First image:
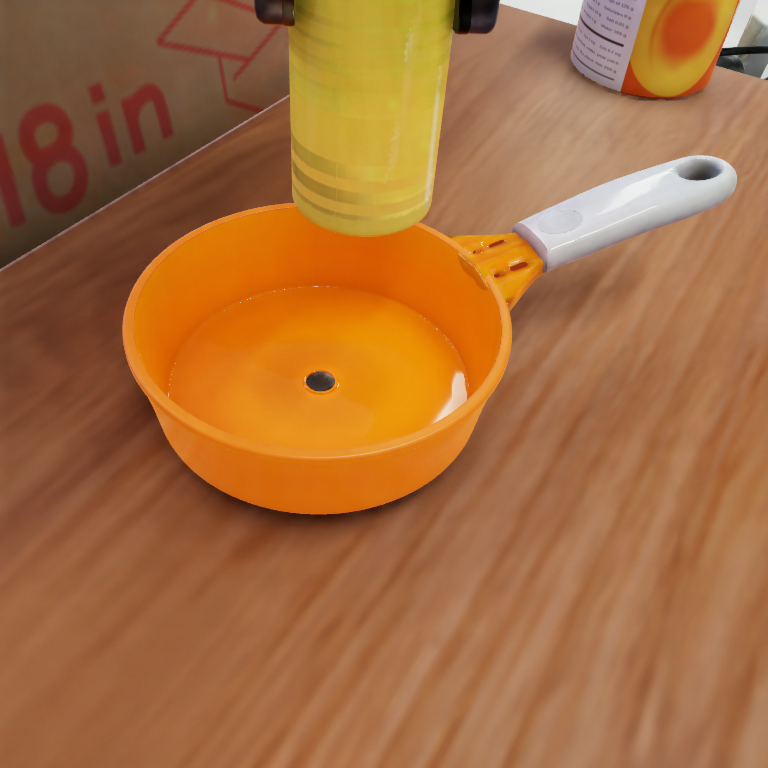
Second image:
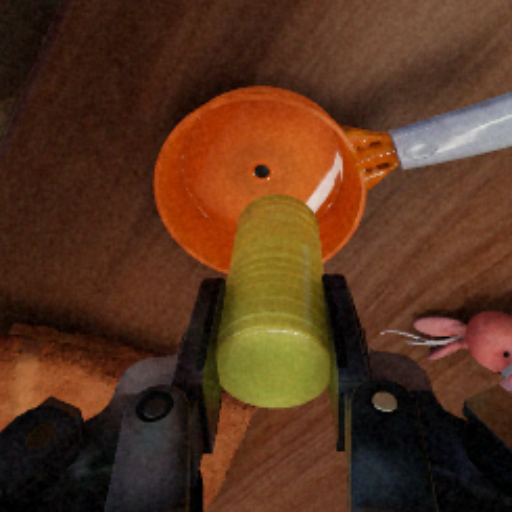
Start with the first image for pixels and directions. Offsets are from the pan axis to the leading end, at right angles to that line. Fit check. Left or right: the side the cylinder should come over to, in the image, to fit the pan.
Left
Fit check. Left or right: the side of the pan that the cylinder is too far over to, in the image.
Right
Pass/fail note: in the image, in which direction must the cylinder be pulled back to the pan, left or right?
Left
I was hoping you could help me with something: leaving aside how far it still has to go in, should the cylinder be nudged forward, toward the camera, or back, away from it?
forward
